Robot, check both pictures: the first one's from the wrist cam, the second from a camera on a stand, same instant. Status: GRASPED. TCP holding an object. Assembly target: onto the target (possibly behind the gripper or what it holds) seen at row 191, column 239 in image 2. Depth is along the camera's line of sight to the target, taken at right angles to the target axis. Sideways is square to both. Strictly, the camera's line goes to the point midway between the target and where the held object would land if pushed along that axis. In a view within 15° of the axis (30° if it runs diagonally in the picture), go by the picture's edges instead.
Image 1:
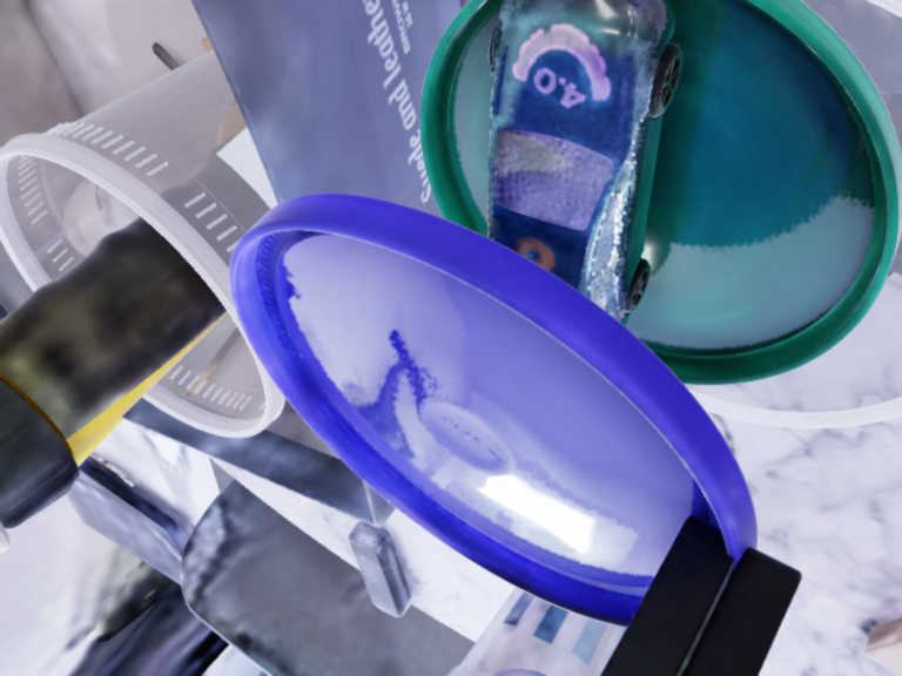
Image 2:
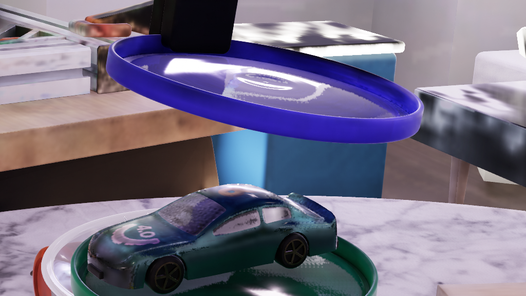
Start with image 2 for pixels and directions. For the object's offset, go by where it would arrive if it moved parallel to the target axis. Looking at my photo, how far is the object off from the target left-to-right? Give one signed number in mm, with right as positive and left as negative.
+5 mm
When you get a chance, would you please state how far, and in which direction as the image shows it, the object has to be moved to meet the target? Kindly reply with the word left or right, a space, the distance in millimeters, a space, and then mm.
left 5 mm
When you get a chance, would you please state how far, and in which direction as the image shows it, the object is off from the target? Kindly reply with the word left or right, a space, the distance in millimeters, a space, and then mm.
right 5 mm
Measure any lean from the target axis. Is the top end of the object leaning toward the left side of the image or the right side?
Right side
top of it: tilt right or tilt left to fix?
left
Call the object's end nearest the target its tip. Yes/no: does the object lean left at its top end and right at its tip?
no
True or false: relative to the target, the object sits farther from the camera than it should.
True
